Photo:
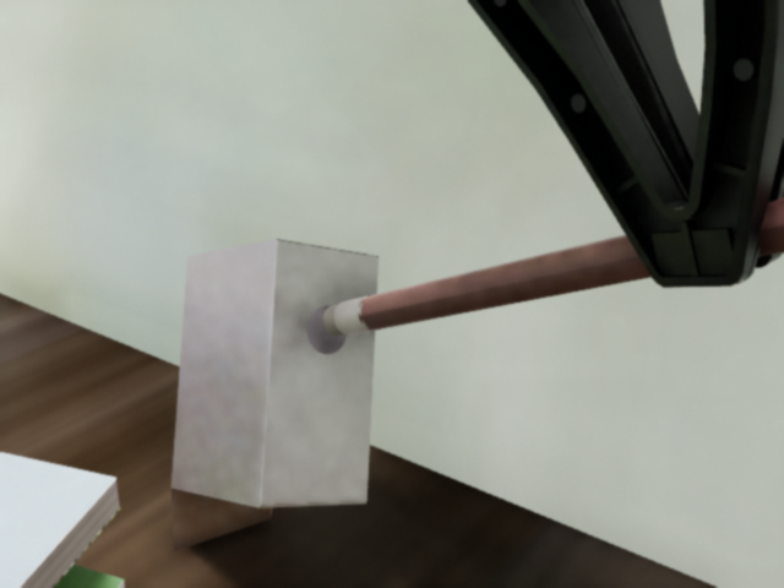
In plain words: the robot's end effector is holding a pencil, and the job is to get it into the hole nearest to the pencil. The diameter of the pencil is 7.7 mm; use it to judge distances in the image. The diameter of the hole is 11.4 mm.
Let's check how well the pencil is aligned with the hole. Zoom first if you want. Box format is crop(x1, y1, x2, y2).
crop(260, 210, 430, 380)
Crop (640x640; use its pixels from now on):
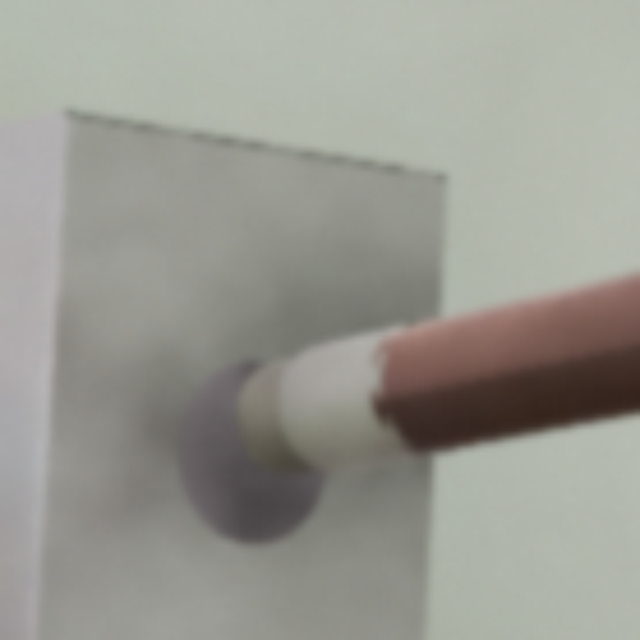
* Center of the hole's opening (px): (254, 452)
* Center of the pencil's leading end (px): (275, 420)
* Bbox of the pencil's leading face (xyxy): [228, 364, 321, 477]
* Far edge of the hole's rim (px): (328, 448)
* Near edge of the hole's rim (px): (177, 457)
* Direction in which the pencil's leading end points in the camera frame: [-0.61, 0.14, 0.78]
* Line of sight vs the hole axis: 35°
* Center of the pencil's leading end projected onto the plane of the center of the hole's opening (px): (227, 424)
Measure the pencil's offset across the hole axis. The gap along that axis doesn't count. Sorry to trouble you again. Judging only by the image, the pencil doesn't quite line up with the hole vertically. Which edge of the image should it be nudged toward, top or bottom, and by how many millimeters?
Bottom, 2 mm
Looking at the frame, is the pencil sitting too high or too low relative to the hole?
Too high
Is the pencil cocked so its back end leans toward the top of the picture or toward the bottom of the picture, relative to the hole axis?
Up
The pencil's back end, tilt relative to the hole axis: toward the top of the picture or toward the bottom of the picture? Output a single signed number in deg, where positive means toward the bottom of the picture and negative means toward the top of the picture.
-5
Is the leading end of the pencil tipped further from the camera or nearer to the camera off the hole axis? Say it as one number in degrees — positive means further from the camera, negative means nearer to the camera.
0
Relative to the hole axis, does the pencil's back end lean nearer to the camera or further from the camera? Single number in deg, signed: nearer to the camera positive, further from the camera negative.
0
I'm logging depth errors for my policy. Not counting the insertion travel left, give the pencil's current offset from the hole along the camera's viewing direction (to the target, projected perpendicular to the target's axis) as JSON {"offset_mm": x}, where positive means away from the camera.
{"offset_mm": -2}
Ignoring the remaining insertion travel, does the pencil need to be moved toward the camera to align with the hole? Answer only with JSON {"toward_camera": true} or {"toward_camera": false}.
{"toward_camera": false}
